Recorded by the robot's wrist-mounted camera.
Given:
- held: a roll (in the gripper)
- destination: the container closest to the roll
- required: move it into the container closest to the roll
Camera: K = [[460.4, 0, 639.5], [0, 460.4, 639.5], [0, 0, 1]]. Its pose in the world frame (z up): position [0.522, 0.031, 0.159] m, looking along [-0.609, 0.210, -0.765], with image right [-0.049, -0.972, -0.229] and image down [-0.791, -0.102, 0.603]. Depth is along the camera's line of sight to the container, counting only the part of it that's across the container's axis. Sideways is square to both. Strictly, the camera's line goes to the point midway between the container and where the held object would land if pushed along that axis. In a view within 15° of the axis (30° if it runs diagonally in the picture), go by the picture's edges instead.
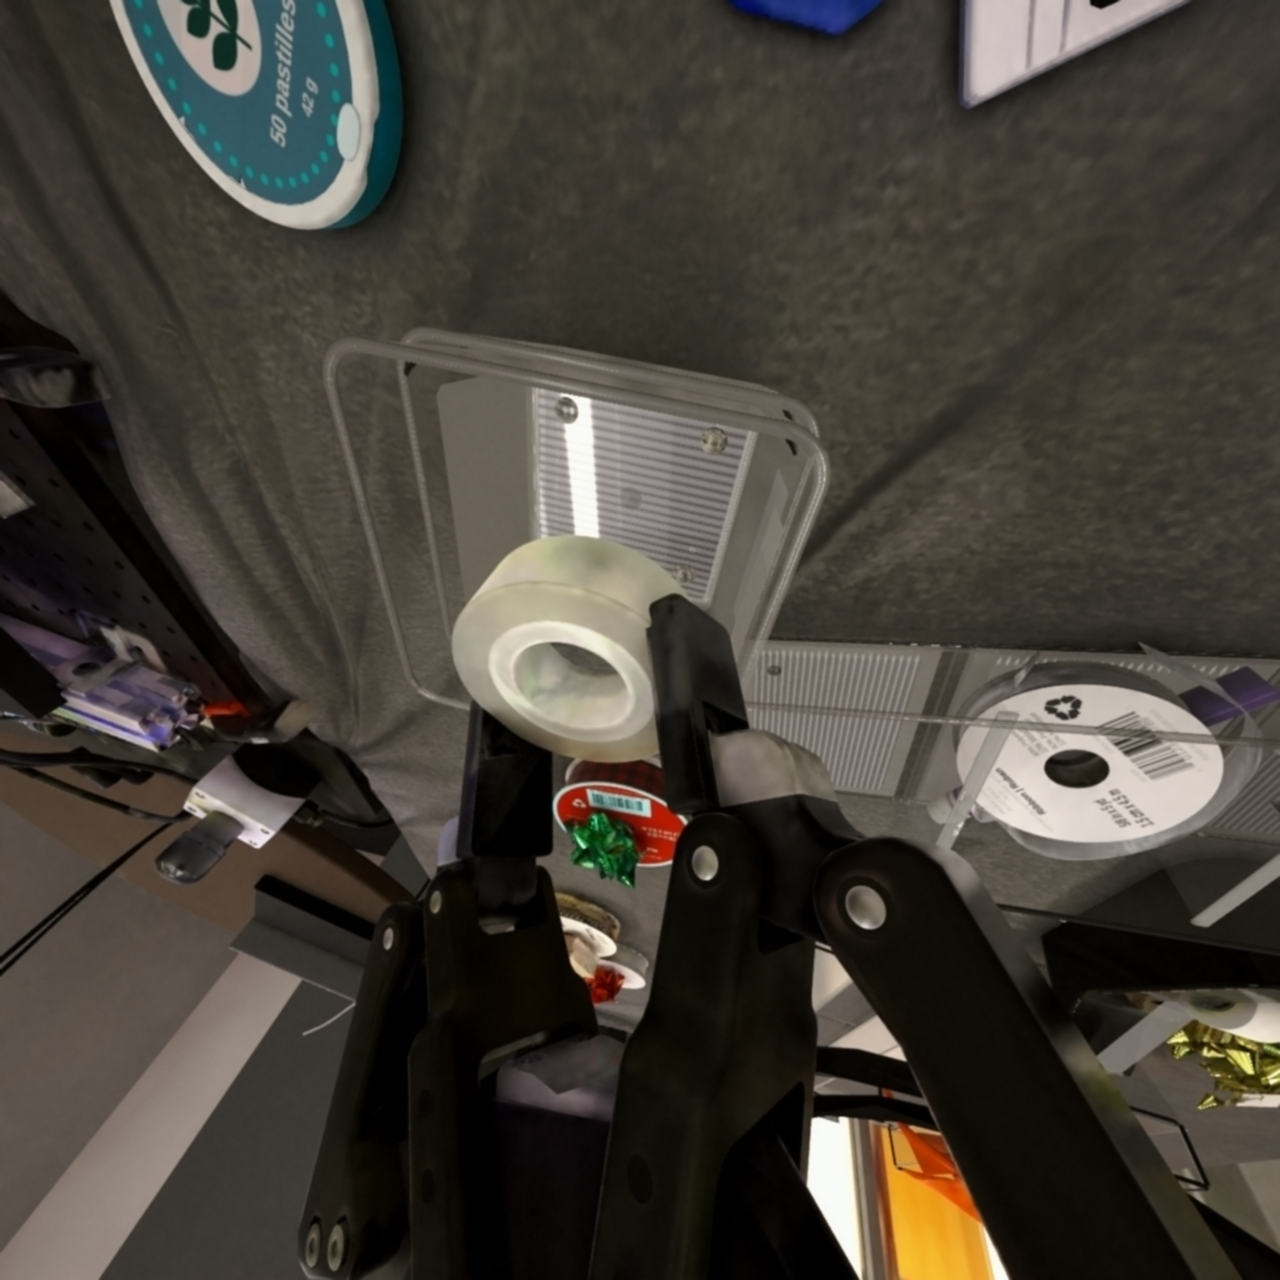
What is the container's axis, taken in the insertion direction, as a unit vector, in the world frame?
[0.00, 0.00, -1.00]
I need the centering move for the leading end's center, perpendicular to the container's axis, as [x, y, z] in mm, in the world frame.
[5.2, 9.2, 0.0]
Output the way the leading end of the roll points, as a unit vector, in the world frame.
[0.05, 0.03, -1.00]
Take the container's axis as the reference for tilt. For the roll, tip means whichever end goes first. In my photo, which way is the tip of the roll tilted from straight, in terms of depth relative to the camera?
Toward the camera
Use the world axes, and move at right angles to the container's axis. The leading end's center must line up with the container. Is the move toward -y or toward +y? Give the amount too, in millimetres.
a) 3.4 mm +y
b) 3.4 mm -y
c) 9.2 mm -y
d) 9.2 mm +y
d
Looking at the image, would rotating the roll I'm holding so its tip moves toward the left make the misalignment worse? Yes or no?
Yes
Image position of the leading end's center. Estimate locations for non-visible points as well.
[593, 633]
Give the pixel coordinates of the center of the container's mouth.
[557, 608]
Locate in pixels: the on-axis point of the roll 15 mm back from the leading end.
[574, 676]
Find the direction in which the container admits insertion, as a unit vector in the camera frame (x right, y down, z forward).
[0.23, -0.60, 0.76]
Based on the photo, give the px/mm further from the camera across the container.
3.1
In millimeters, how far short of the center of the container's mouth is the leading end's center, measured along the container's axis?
2.1 mm
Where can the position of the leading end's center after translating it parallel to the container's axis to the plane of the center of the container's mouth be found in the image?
[595, 628]
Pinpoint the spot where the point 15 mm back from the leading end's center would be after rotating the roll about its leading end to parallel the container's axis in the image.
[572, 673]
